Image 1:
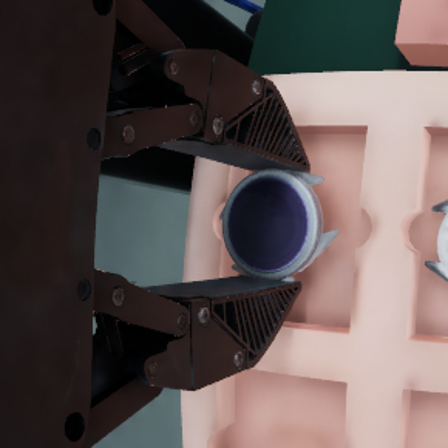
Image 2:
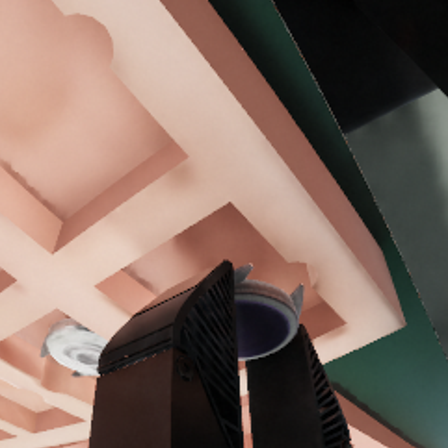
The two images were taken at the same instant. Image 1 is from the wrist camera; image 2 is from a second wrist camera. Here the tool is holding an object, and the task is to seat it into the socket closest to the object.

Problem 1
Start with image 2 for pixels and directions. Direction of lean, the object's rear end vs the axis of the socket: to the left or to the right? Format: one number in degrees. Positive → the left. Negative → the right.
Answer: 1
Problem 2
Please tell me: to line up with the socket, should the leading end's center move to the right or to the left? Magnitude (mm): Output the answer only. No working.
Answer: Left, 2.7 mm
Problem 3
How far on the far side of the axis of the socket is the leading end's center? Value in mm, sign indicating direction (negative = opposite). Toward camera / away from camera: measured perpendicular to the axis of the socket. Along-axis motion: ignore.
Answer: -1.5
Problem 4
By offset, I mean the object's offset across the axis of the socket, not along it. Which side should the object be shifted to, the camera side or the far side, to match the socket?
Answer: The far side, 1.5 mm.
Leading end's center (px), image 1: x=278, y=225
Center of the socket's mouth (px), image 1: x=287, y=226
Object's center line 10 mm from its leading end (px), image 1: x=266, y=224
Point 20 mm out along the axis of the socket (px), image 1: x=263, y=223
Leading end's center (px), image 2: x=236, y=309
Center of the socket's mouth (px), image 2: x=229, y=309
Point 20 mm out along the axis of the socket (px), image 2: x=232, y=356
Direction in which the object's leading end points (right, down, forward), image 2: [-0.11, -0.58, 0.81]
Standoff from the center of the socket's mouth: 1.6 mm
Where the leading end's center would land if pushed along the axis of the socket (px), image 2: x=236, y=306
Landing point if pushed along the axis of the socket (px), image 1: x=280, y=225
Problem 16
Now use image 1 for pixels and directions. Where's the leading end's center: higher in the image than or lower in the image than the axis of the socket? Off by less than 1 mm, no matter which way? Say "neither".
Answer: neither
